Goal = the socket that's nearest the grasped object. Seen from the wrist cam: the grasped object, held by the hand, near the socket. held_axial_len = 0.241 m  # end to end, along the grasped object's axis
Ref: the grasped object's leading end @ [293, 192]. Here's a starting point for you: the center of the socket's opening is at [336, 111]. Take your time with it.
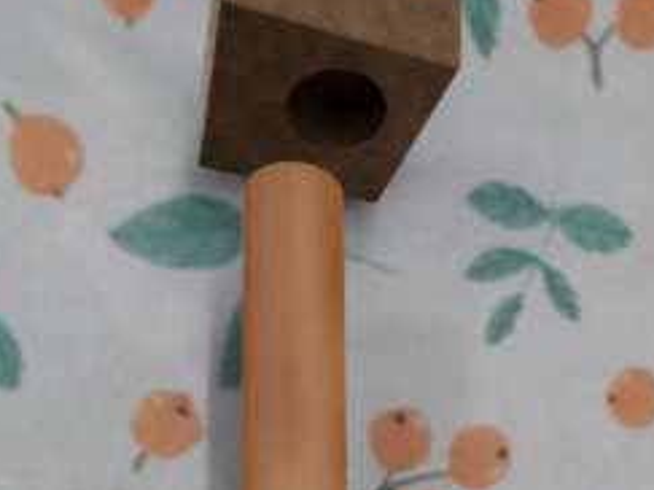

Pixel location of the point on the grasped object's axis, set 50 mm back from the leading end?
[294, 380]

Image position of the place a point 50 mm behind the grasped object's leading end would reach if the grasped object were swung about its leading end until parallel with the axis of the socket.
[292, 380]

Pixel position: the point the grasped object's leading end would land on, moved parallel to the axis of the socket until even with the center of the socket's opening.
[293, 102]

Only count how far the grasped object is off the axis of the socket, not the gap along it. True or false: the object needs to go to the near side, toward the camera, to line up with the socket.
False

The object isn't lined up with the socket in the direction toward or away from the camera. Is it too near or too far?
Too near

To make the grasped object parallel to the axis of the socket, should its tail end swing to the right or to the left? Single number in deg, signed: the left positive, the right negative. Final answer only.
+1

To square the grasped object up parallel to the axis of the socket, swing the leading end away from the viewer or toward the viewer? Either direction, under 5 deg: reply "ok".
ok

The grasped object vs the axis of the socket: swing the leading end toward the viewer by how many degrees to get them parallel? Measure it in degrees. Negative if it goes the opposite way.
0
